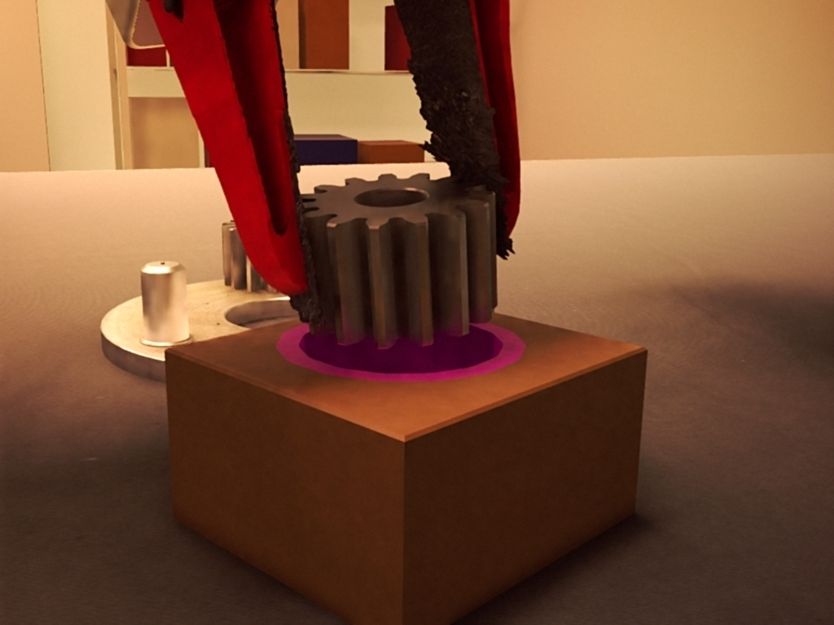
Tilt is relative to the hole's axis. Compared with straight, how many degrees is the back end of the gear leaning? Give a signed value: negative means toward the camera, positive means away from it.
-7.4°
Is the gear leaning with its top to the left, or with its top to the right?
Top to the left
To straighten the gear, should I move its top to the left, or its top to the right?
Top to the right
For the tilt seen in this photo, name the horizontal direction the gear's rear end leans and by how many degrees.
Left, 3.8°
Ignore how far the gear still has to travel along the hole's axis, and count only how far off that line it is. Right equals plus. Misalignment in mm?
-1 mm
